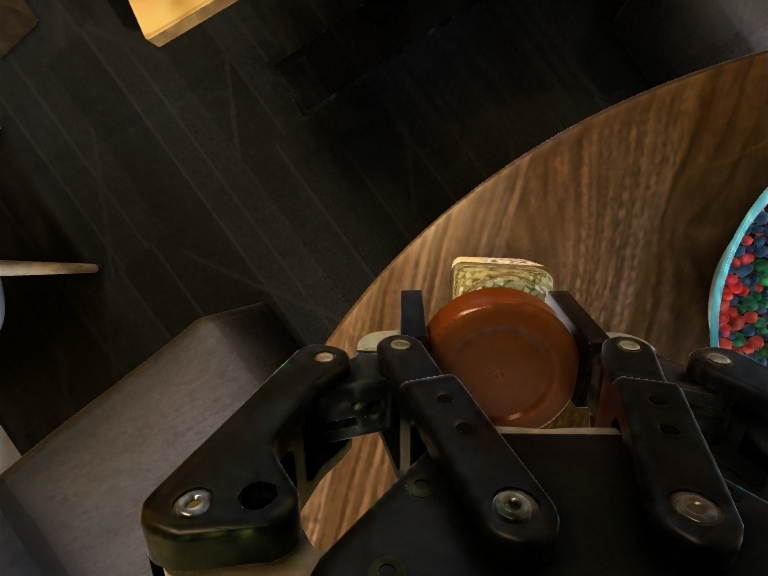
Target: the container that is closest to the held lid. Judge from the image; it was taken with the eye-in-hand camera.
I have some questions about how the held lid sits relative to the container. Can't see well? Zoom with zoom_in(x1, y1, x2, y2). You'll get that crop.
zoom_in(390, 220, 630, 460)
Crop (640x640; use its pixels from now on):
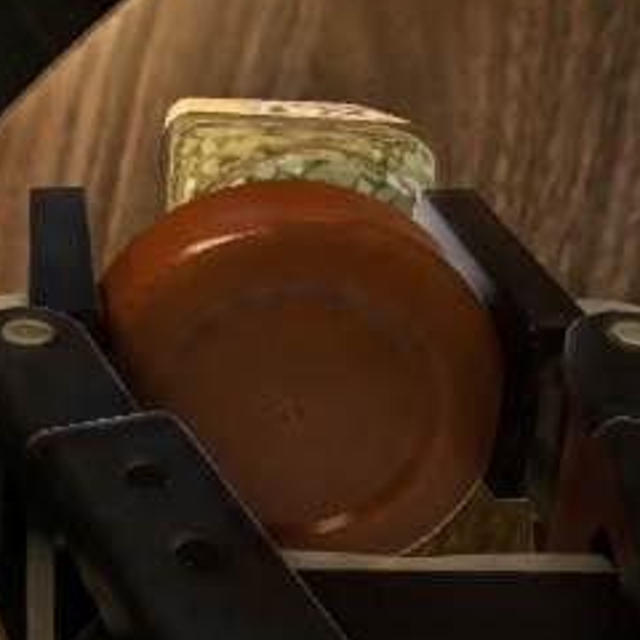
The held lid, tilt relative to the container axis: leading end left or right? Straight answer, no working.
left
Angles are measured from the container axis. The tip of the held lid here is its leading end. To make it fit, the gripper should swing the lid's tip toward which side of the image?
Right
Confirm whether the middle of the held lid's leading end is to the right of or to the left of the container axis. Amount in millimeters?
left, 6.8 mm
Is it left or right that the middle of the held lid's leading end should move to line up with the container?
right
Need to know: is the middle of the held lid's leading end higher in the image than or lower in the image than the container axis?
lower
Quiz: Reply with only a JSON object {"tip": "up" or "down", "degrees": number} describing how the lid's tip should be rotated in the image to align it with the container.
{"tip": "down", "degrees": 14}
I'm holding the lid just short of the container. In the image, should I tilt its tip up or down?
Down
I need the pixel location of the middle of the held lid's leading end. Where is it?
[274, 363]
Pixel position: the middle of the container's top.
[310, 285]
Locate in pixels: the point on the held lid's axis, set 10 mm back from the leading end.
[289, 407]
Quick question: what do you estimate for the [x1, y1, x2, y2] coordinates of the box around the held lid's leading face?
[76, 178, 477, 530]
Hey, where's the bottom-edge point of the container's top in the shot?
[307, 421]
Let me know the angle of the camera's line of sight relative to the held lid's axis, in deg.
29°
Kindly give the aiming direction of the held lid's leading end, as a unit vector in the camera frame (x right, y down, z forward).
[0.04, -0.33, 0.94]
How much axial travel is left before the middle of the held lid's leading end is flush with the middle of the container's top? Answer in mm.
Hard to tell from nearly end-on: roughly 18 to 37 mm. A look from the side would settle it.
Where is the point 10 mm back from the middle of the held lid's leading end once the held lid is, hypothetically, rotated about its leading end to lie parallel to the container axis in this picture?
[281, 385]
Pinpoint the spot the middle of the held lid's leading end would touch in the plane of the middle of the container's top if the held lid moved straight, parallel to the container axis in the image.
[258, 314]
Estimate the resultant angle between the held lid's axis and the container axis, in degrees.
15°
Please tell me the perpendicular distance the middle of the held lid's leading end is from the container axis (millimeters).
7.9 mm
